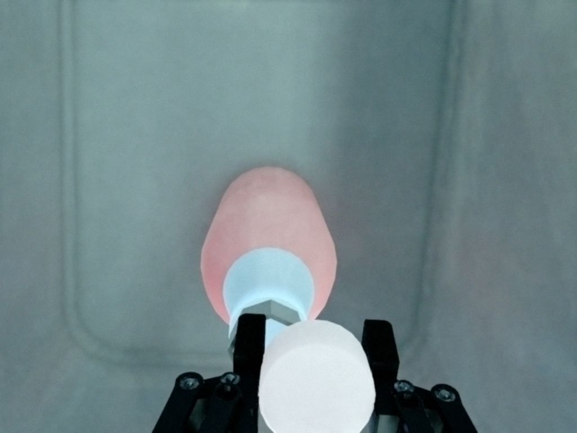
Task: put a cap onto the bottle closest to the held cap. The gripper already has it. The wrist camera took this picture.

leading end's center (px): [314, 370]
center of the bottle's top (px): [268, 352]
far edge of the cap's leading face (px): [317, 420]
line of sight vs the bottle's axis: 24°
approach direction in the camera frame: [-0.03, -0.21, 0.98]
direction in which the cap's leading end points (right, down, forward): [0.00, -0.19, 0.98]
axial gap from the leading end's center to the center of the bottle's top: 15.0 mm
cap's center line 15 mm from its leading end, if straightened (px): [318, 397]
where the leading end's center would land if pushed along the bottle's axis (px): [310, 348]
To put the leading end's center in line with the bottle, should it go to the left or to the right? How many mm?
left, 12.9 mm
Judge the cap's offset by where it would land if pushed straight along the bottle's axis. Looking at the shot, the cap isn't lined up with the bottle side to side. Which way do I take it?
Left
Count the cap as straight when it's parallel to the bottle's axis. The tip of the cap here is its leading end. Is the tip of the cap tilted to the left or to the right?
The tip is tilted to the right.
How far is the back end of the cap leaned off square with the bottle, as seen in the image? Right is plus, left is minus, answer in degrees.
-2°
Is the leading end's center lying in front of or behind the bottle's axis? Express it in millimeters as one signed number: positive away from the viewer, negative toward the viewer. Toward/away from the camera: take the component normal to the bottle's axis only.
-0.4
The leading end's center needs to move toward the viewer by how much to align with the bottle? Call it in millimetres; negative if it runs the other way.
-0.4
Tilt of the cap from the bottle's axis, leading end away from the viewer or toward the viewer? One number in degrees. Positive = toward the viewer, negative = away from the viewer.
-1
